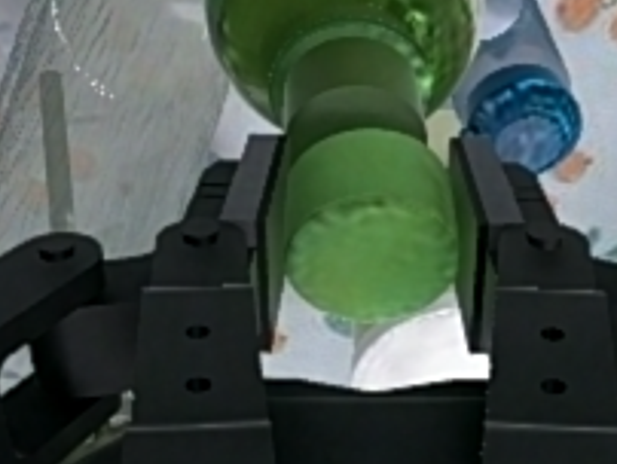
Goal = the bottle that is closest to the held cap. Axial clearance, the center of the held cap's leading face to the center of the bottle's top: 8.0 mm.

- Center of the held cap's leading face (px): (368, 194)
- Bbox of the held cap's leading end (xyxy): [284, 128, 451, 254]

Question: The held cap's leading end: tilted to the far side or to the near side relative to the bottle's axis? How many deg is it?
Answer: Near side, 0.9°

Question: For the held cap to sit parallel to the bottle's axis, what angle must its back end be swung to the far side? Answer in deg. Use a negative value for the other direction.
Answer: -0.9
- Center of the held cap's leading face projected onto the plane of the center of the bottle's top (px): (365, 167)
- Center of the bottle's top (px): (355, 146)
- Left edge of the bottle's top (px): (282, 152)

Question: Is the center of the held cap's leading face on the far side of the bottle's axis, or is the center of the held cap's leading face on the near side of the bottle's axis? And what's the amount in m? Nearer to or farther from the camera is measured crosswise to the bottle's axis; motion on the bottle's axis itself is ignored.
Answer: Far side, 0.005 m

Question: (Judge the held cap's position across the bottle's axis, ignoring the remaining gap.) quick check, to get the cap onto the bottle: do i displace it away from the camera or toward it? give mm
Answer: toward the camera, 5 mm
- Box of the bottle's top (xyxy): [282, 85, 427, 202]
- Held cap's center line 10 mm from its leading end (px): (370, 233)
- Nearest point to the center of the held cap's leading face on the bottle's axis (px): (357, 174)
